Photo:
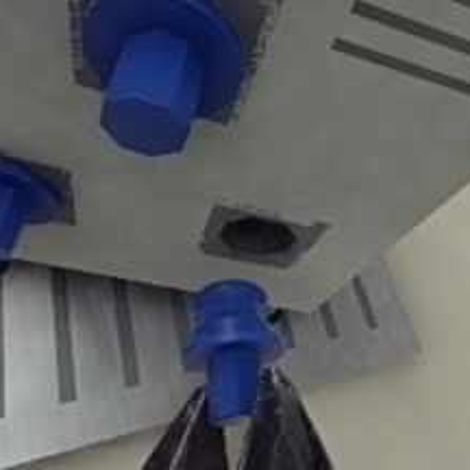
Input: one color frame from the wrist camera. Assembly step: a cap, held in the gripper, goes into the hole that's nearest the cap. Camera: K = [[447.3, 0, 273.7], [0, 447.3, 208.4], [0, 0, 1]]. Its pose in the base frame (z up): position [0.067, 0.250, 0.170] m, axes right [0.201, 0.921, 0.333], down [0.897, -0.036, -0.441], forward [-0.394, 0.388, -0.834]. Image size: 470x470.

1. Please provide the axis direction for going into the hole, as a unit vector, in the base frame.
[-0.95, 0.30, -0.06]

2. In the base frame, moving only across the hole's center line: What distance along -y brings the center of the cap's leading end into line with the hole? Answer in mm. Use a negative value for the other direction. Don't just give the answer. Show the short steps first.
Move right ≈ 5.4 mm, along [0.28, 0.93, 0.23]
Move farther from the camera ≈ -2.0 mm, along [0.13, 0.21, -0.97]
y: 5.4 × 0.93 + -2.0 × 0.21 = 4.6 mm
=> -4.6

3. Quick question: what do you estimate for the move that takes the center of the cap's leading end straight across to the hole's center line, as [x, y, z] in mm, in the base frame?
[1.3, 4.6, 3.2]

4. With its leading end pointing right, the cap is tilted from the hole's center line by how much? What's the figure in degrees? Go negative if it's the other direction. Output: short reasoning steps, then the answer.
Leading end at [228, 292]
20 mm back along its center line: [235, 380]
If it were straight, that would be at [217, 380]
The difference has a component of 18.3 px right
At about 4.71 px/mm, that's 18.3 / 4.71 = 3.9 mm
Its tail end leans asin(3.9 / 20) = 11° that way, so its leading end points left
=> -11

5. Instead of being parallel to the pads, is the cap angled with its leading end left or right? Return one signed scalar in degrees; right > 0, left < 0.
0
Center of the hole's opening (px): [257, 240]
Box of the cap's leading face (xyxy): [192, 276, 264, 306]
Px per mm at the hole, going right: 4.0
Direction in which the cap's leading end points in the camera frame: [-0.13, -0.82, 0.55]
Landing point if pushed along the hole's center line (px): [235, 241]
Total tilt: 11°
